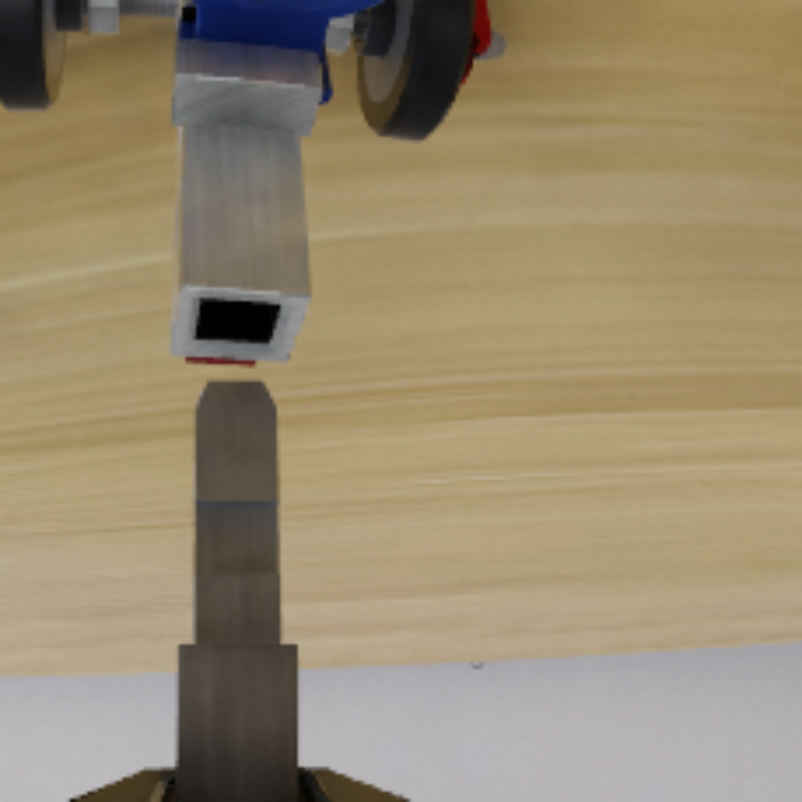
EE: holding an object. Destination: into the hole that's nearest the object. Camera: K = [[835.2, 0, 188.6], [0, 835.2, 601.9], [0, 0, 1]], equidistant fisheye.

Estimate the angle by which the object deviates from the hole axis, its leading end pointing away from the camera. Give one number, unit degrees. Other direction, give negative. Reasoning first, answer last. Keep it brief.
If it were straight, the object would be seen about 61° from end-on
It's seen about 64° from end-on
Its rear end leans 64 - 61 = 3° further from the camera, so its leading end points nearer to the camera
Answer: -3

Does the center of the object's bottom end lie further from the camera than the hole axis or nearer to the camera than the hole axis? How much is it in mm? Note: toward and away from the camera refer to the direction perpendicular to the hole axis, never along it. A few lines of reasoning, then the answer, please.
Leading end at [234, 390], hole at [237, 327]
Gap along the axis ≈ 7.6 mm
Pushed straight in, it lands at [234, 335]
Its miss has a component of 8.1 px further from the camera
Scale that way ≈ 4.5 px/mm
Offset = 8.1 / 4.5 = 1.8 mm
Answer: further, 1.8 mm

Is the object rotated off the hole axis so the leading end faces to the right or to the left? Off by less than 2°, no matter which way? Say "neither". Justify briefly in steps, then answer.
Leading end at [234, 390]
30 mm back along its center line: [236, 648]
If it were straight, that would be at [234, 646]
The difference has a component of 1.7 px to the right
At about 9.49 px/mm, that's 1.7 / 9.49 = 0.2 mm
Its rear end leans asin(0.2 / 30) = 0° that way
Answer: neither
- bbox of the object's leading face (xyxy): [202, 376, 267, 403]
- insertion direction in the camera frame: [0.02, -0.97, 0.25]
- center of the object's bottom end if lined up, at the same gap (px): [237, 383]
